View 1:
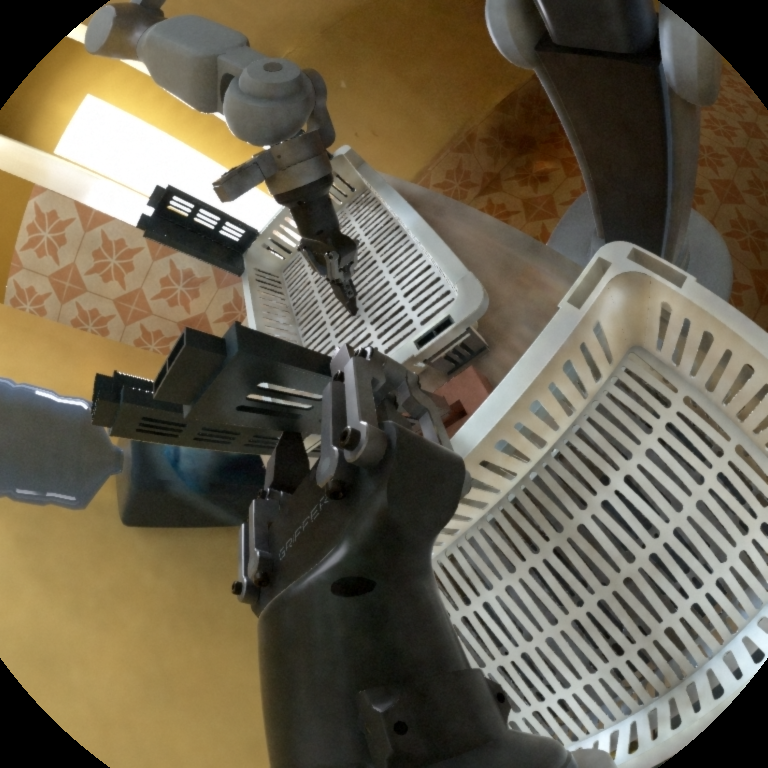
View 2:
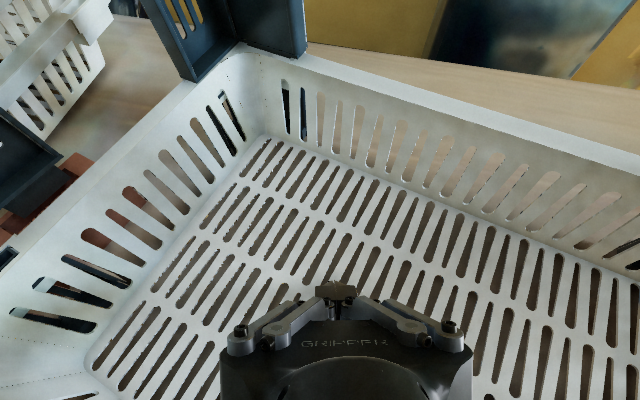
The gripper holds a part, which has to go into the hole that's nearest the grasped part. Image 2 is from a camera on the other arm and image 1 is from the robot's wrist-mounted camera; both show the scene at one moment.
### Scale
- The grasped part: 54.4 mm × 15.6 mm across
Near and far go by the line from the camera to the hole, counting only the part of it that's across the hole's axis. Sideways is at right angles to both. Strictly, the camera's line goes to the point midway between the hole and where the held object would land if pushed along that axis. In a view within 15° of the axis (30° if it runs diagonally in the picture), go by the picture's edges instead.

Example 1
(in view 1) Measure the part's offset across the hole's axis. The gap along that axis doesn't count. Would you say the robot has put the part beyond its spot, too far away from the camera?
Yes
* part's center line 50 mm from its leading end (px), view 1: (403, 415)
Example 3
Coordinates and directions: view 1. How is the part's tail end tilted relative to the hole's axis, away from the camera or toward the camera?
toward
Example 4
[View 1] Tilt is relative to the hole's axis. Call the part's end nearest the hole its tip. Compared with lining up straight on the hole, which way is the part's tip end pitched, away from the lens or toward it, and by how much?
Away from the lens, 2°
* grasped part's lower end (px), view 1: (431, 420)
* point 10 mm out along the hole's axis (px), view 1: (434, 421)
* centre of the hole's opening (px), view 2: (40, 200)
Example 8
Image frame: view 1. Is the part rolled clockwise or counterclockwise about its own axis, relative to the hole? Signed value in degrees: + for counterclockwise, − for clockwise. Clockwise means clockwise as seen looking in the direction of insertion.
-2
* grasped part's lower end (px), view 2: (45, 194)
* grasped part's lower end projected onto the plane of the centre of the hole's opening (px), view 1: (433, 421)
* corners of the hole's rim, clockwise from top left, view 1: (412, 430), (459, 399), (467, 414), (419, 445)
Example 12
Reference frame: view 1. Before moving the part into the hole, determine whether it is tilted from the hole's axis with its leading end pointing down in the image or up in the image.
up
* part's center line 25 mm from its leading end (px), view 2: (12, 174)
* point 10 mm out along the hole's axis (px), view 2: (29, 193)
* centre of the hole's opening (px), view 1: (439, 422)
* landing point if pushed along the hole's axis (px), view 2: (49, 197)
